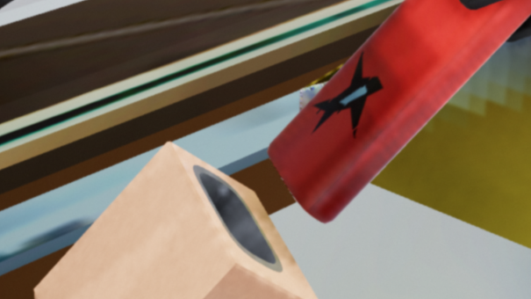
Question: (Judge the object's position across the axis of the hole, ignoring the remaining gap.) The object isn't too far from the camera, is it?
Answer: Yes, it is.
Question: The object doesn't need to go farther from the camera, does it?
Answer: No, it doesn't.
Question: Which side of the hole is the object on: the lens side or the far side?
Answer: the far side
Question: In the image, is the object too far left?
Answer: No
